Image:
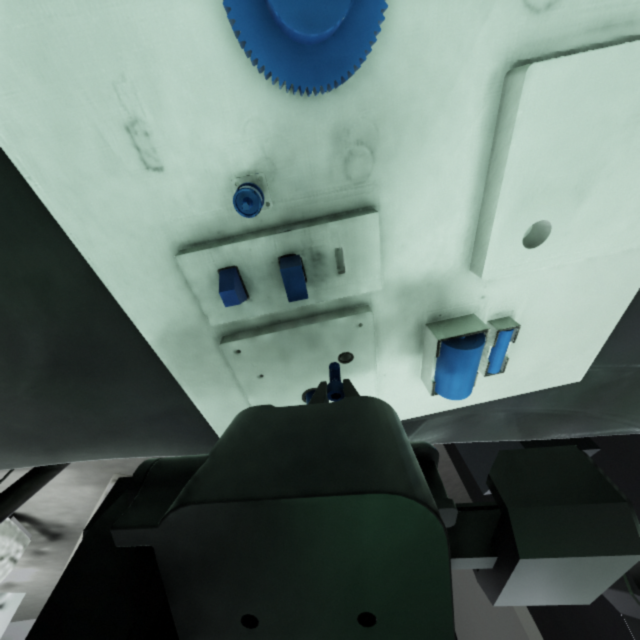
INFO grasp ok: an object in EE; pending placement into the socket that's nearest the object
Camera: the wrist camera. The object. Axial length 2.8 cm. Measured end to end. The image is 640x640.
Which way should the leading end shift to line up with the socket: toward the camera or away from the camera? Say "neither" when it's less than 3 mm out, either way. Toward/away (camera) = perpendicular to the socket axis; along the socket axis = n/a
away
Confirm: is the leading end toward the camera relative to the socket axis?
yes
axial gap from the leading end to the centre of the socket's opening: 10.4 mm
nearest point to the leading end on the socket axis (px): (348, 367)
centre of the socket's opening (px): (345, 357)
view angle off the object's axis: 45.8°
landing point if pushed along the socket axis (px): (332, 355)
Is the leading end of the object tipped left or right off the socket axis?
right
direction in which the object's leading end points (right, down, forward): [0.00, -0.58, 0.81]
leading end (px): (334, 365)
